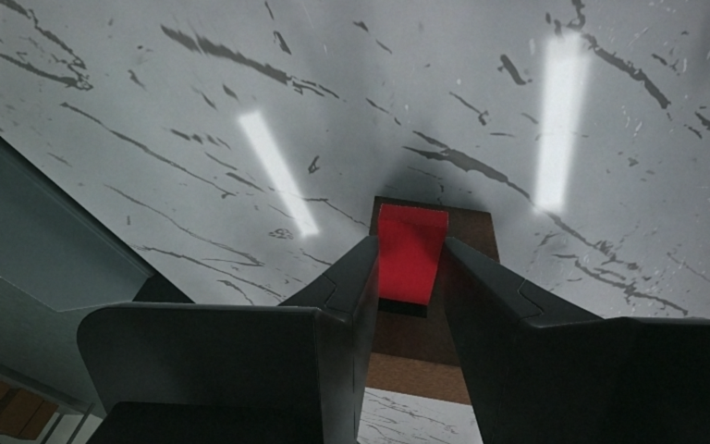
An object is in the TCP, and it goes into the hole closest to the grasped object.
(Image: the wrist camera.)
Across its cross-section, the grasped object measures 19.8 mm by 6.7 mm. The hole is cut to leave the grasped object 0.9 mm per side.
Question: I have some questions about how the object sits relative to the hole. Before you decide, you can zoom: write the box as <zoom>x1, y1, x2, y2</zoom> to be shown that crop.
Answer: <zoom>310, 180, 480, 350</zoom>
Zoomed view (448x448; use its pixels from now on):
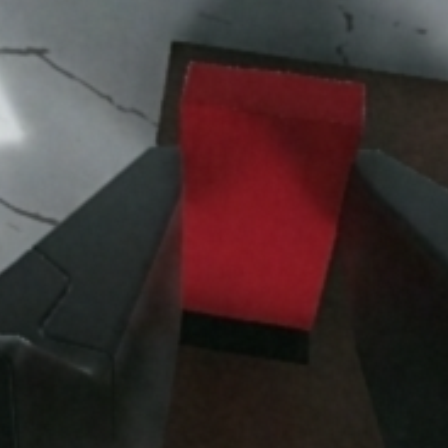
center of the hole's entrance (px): [236, 328]
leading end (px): [244, 300]
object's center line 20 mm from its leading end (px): [255, 218]
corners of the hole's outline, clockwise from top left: [168, 293], [308, 316], [308, 365], [162, 341]
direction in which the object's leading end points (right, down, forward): [0.03, 0.67, 0.74]
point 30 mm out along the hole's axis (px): [274, 199]
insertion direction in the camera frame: [-0.07, 0.70, 0.71]
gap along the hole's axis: 6.5 mm
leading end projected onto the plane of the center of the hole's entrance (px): [237, 325]

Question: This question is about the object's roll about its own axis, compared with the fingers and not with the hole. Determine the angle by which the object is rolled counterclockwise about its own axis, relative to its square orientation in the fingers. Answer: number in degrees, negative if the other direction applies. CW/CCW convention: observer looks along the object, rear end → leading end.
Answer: -9

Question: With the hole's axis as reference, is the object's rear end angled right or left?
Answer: left

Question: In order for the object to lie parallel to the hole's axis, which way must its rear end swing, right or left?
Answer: right

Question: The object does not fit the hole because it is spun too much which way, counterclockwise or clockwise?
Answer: clockwise

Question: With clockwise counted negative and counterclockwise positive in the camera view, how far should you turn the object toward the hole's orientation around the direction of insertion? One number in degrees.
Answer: +3°

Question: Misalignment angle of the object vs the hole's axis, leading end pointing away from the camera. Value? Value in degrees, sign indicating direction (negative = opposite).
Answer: 4

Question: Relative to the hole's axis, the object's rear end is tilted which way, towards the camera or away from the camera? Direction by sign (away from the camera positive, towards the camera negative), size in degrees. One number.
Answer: -4
